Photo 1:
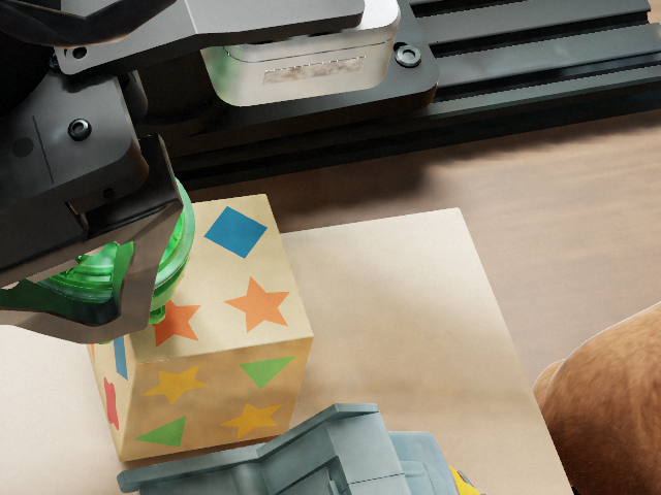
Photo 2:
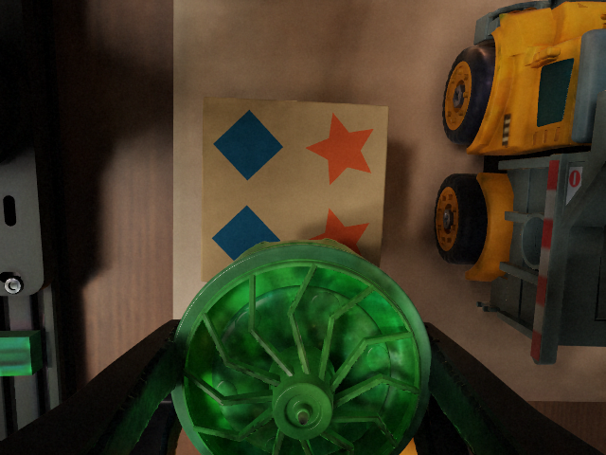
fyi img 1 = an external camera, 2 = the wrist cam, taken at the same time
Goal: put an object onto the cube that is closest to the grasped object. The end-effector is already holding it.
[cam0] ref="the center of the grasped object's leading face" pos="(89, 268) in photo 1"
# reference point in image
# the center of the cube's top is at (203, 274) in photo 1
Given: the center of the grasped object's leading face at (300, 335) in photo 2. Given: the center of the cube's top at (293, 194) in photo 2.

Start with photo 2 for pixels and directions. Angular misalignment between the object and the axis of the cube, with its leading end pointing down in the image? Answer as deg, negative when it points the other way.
-1
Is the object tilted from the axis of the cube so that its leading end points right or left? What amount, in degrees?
1° right
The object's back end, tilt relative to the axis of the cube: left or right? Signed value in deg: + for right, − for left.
-1
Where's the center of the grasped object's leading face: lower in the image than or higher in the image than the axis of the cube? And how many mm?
33.4 mm lower
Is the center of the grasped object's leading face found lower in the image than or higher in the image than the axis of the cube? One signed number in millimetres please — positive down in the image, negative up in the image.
+33.4
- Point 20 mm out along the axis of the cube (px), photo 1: (212, 230)
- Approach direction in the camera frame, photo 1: [-0.16, 0.59, 0.79]
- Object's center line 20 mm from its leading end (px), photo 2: (301, 372)
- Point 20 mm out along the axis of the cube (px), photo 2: (295, 197)
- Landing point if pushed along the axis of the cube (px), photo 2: (298, 317)
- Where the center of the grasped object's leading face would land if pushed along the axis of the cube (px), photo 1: (85, 300)
